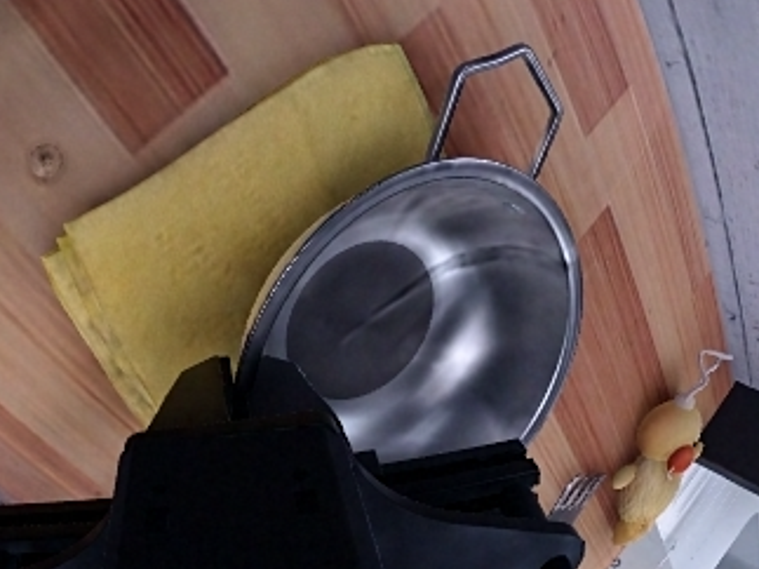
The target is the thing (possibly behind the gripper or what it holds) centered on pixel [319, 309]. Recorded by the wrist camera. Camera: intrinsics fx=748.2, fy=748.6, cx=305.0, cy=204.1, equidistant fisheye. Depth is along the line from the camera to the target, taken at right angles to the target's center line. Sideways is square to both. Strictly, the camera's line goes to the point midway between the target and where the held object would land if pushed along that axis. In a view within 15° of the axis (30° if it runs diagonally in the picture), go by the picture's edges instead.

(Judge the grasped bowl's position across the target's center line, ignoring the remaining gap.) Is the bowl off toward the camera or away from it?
away

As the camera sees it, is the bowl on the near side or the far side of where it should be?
the far side

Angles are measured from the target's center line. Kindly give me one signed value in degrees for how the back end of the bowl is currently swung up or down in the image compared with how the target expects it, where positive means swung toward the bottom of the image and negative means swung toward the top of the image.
+3°

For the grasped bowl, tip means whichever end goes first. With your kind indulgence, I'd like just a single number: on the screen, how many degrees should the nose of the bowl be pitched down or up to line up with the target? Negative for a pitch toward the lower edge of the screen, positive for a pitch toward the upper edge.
-3°
